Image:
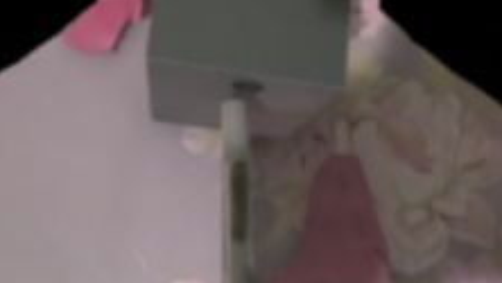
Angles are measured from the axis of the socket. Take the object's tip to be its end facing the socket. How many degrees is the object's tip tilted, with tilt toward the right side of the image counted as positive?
-6.1°
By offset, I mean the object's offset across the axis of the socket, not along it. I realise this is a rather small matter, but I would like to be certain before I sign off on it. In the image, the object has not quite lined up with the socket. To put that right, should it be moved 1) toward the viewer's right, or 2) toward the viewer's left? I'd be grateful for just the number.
1
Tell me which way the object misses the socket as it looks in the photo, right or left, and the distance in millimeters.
Left, 3.3 millimeters
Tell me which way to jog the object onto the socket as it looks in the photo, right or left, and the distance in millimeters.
Right, 3.3 millimeters
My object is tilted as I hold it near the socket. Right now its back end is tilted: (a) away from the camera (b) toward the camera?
b
